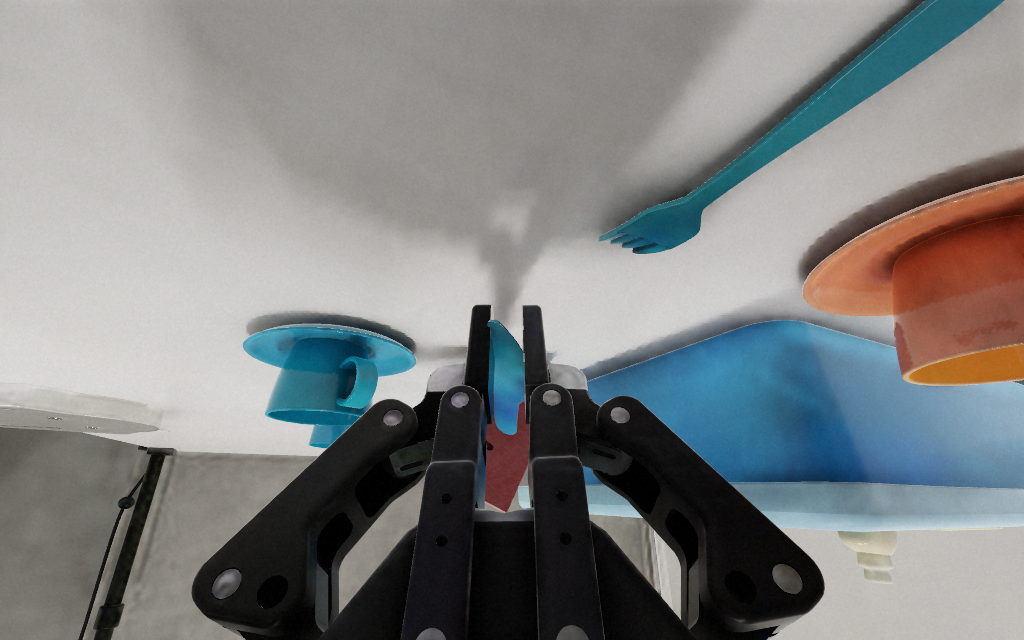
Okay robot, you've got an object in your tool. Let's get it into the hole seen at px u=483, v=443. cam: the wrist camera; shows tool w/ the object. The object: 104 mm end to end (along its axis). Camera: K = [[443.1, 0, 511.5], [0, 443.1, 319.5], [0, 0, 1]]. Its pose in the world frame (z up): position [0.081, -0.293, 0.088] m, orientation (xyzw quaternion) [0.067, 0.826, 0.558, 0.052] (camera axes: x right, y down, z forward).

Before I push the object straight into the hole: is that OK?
No. Swing the object's back end 8.1° to the right and 11.0° toward the bottom of the picture, pivoting on its leading end. Move the object 9.0 mm to the left and 2.9 mm toward the bottom of the picture. Then slide it straight in.
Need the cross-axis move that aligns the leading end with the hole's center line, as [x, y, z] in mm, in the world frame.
[8.5, -2.9, 3.0]
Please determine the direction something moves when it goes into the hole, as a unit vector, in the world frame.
[0.32, 0.95, 0.00]
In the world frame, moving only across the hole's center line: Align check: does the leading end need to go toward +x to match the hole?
yes
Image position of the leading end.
(506, 431)
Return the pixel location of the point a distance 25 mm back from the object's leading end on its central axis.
(506, 414)
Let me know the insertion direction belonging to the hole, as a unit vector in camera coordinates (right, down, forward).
[-0.16, 0.37, 0.92]
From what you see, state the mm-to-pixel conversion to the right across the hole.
1.7
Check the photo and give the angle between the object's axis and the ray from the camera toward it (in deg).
18.6°
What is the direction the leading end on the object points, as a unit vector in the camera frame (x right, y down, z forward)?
[-0.01, 0.54, 0.84]
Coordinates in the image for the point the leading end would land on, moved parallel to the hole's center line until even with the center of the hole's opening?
(498, 438)
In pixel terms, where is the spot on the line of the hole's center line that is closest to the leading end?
(488, 437)
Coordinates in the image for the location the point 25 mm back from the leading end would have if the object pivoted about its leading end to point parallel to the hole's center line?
(513, 424)
